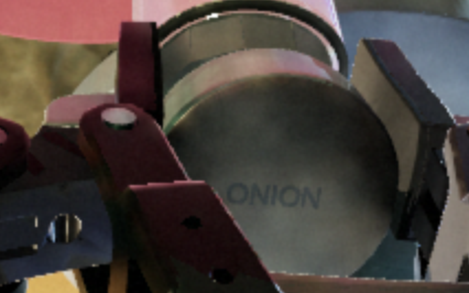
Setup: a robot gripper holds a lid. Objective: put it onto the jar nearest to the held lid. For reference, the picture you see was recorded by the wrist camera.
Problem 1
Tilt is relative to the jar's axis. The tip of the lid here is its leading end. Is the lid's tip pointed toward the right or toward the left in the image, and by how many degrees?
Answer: Toward the left, 6.3°
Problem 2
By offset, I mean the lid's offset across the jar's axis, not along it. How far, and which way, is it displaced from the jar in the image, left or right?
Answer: 2 mm right
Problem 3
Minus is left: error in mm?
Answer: 2 mm
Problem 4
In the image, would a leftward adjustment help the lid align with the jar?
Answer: Yes
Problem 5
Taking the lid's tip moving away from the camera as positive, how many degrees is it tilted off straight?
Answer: 26.3°
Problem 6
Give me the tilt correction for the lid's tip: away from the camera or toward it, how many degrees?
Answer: Toward the camera, 26.3°
